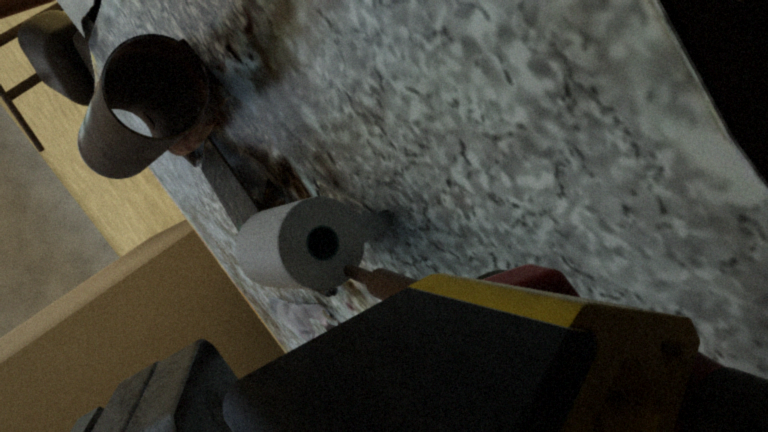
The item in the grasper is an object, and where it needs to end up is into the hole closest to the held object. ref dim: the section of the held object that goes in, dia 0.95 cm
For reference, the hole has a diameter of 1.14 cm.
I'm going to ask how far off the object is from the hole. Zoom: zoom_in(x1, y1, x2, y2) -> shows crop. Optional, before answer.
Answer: zoom_in(310, 190, 440, 320)
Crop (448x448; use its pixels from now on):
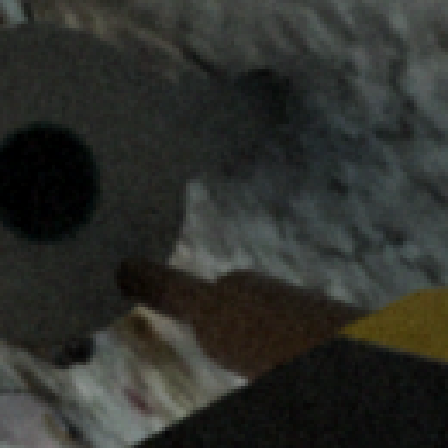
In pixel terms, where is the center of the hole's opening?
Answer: [44, 182]
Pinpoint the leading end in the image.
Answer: [113, 269]
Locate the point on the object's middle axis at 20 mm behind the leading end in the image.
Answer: [189, 299]
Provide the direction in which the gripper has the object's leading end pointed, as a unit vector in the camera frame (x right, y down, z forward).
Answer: [-0.43, -0.07, 0.90]
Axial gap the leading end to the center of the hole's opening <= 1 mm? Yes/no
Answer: Yes
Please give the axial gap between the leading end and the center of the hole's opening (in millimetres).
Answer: 0.7
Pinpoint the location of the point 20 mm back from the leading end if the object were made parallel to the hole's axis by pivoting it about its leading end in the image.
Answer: [200, 268]
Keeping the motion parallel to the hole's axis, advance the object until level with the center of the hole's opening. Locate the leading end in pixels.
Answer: [111, 269]
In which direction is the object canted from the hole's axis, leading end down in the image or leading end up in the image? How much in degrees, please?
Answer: 9° up
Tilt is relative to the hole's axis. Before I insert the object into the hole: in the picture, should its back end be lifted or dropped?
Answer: Lifted
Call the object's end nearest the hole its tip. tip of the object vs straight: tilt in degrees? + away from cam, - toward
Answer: +3°
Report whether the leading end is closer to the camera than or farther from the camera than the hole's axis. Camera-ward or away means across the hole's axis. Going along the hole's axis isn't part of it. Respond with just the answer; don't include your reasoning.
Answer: Farther
